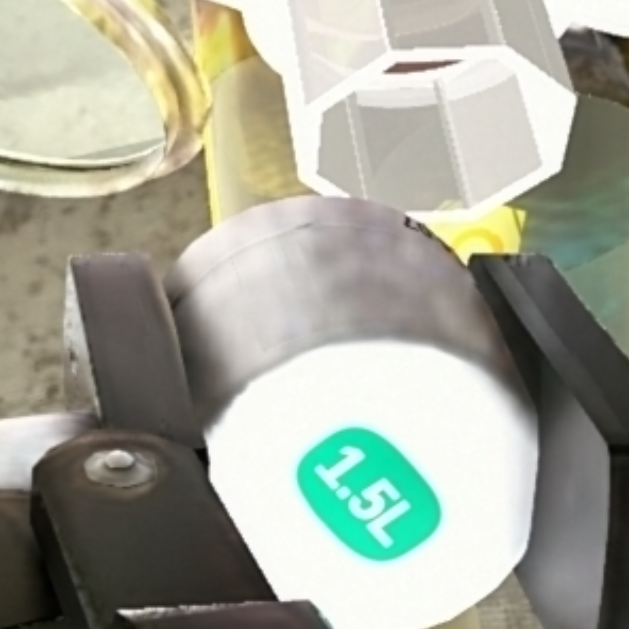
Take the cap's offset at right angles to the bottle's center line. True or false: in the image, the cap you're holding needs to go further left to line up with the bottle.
False
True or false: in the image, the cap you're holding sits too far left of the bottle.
True
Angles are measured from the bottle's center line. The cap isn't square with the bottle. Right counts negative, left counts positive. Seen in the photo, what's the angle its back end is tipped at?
-8°
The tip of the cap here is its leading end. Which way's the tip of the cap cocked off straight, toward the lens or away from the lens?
Away
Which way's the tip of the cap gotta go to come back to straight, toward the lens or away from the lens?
Toward
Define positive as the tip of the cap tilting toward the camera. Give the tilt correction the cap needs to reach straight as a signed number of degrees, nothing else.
23
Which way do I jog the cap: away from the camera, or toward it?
toward
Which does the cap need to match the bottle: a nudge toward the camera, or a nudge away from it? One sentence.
It needs a nudge toward the camera.
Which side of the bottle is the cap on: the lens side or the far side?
the far side
